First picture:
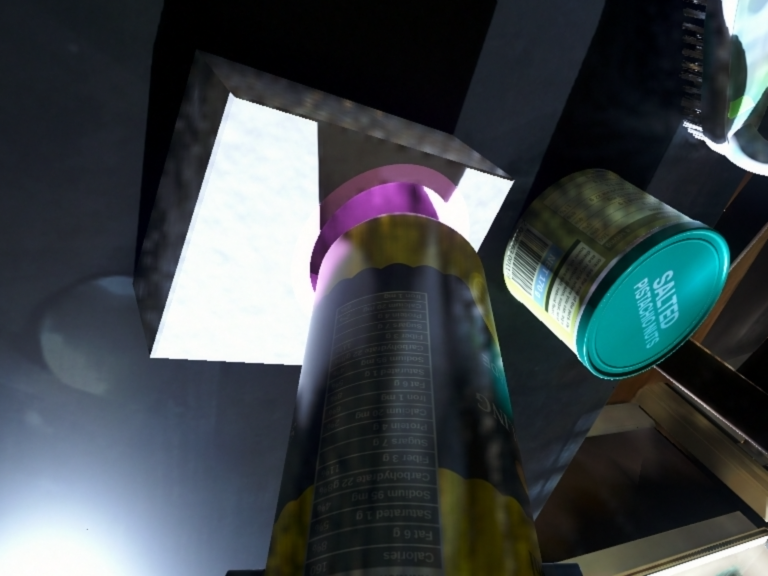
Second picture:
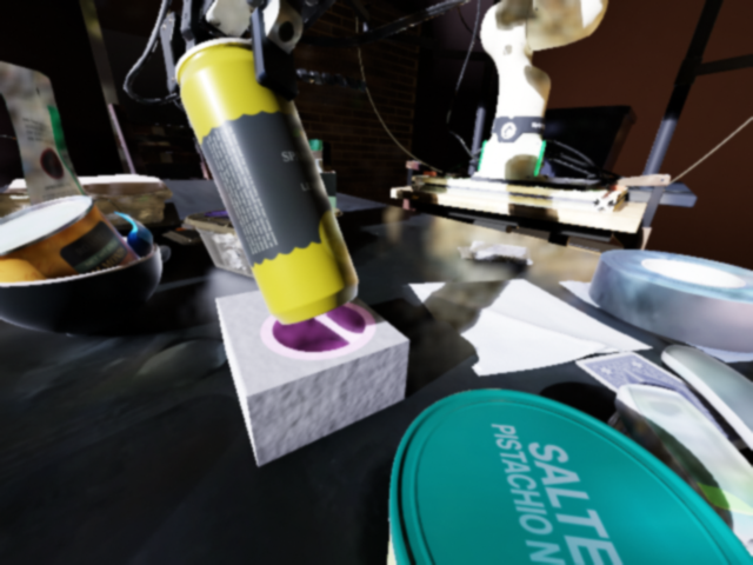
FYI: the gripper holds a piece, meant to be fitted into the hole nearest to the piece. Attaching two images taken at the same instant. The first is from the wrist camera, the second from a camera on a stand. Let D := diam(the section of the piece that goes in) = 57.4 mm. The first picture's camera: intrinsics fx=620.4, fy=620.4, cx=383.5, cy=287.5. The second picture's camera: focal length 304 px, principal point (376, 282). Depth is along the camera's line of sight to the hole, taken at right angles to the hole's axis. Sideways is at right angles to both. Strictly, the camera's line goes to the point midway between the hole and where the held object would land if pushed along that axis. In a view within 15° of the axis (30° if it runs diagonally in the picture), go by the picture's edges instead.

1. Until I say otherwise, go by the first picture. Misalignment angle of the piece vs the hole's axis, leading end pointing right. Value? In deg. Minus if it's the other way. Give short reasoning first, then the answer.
Leading end at (401, 272)
50 mm back along its center line: (402, 369)
If it were straight, that would be at (475, 359)
The difference has a component of 61.5 px left
At about 3.39 px/mm, that's 61.5 / 3.39 = 18.1 mm
Its tail end leans asin(18.1 / 50) = 21° that way, so its leading end points right
Answer: 21
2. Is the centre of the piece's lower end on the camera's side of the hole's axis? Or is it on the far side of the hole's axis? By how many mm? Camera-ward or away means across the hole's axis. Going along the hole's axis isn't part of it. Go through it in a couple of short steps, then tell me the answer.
The first picture: leading end at (401, 272), hole at (385, 255)
The second picture: leading end at (320, 308), hole at (320, 324)
Let g be the gap along the axis, d the offset away from the first picture's camera, and s the offset to the right in the first picture
s ≈ 0.5 mm
In the first picture it looks 8.3 mm out along the axis: 0.66 g + 0.76 d = 8.3
In the second picture it looks 10.0 mm out along the axis: 0.86 g - 0.51 d - 0.1 s = 10.0
Solving: g = 12.0 mm, d = 0.5 mm
Answer: Far side, 0.5 mm
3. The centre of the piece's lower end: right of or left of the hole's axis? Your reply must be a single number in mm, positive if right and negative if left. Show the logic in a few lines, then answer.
Leading end at (401, 272), hole at (385, 255)
Gap along the axis ≈ 12.1 mm
Pushed straight in, it lands at (386, 255)
Its miss has a component of 1.4 px right
Scale that way ≈ 2.7 px/mm
Offset = 1.4 / 2.7 = 0.5 mm
Answer: 0.5
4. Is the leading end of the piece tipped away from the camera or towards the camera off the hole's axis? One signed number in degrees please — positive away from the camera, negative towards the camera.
15
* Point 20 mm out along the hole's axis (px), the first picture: (409, 284)
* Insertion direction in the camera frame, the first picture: [-0.42, -0.54, 0.73]
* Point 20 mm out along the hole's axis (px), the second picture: (318, 296)
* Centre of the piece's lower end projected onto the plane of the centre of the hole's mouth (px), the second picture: (320, 324)
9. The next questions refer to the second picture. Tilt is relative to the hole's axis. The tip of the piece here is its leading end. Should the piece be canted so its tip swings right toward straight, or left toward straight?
Left
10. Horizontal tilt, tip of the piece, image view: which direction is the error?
Right
